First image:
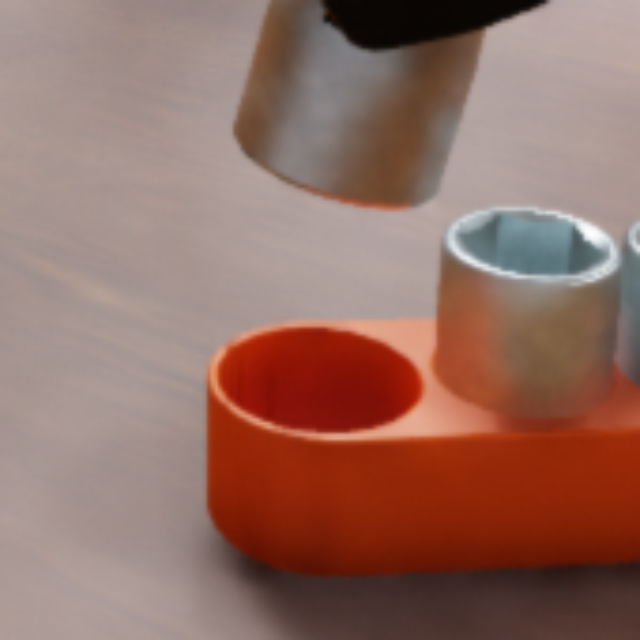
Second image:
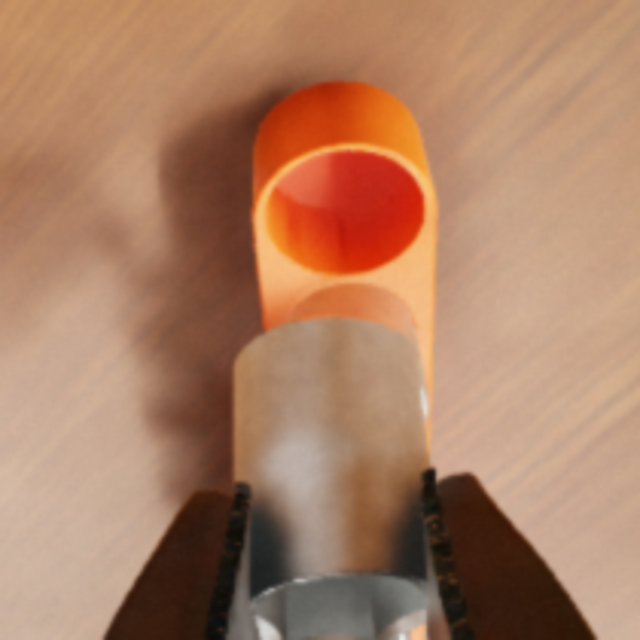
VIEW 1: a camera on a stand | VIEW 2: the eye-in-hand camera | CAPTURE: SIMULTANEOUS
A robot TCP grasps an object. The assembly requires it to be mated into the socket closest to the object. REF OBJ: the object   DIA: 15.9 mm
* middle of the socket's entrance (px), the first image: (319, 377)
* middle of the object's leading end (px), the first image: (333, 163)
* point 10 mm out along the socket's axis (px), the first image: (323, 259)
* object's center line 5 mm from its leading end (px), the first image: (351, 101)
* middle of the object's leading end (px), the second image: (325, 361)
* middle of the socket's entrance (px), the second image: (345, 214)
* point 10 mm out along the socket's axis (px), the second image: (353, 284)
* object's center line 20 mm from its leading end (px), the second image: (342, 606)
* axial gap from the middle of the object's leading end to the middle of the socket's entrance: 19.3 mm
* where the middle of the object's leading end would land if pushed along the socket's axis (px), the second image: (313, 215)
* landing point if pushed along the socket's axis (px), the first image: (324, 398)

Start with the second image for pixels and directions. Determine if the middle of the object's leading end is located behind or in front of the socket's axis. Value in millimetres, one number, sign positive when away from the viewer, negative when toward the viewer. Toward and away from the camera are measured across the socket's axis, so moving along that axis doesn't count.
-0.3

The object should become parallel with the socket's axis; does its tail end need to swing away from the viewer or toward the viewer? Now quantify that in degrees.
toward, 14°

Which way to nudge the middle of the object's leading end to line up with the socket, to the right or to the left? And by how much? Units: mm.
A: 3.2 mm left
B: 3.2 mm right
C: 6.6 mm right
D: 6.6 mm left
B

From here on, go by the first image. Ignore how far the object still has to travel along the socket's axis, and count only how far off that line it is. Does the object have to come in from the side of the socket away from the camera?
No

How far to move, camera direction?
3.1 mm away from the camera.
